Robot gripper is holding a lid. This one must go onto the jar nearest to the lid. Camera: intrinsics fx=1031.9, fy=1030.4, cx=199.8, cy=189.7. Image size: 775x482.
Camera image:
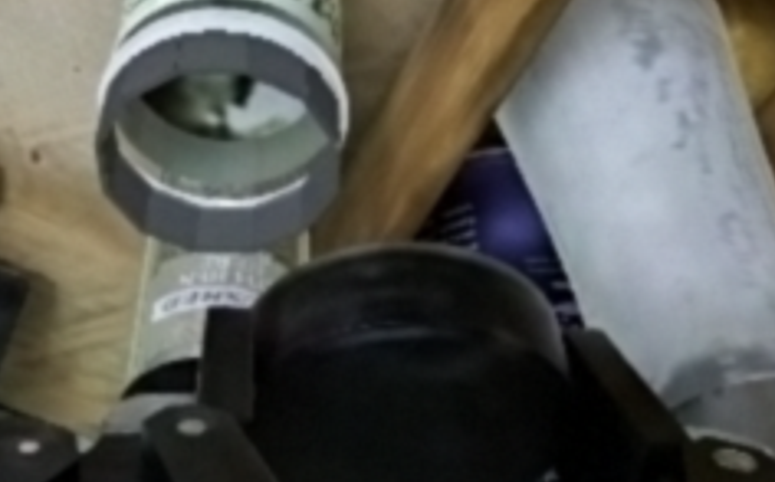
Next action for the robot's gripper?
Shift the lid 30.2 mm left and 11.2 mm to the near side. Then push it straight on.
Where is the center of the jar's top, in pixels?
[217, 168]
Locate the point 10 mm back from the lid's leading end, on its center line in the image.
[400, 402]
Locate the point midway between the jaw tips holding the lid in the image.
[392, 364]
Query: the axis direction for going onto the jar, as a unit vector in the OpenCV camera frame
[0.07, -0.66, 0.74]
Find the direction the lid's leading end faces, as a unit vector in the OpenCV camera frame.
[0.06, -0.66, 0.75]
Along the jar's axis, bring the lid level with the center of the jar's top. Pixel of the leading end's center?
[382, 212]
